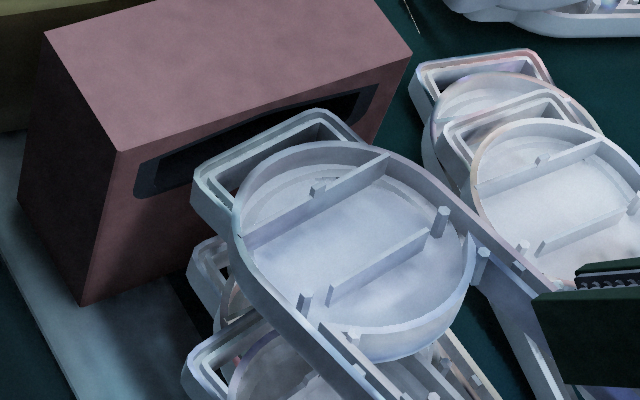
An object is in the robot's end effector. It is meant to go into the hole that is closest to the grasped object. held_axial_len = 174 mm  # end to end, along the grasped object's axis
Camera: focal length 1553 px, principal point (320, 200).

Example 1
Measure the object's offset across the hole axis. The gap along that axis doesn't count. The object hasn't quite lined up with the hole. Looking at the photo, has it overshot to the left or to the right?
It has overshot to the left.

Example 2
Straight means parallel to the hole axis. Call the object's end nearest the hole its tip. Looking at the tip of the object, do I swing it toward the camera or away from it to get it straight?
Toward

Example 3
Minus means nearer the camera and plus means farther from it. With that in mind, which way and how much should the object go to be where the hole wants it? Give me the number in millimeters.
+6.2 mm

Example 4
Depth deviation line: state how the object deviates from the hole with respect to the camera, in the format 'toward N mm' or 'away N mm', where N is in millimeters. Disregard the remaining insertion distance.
toward 6.2 mm

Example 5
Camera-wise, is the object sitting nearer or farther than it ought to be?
nearer

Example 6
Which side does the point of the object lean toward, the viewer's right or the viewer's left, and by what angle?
The viewer's left, 11°

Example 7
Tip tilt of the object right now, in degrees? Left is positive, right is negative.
+11°
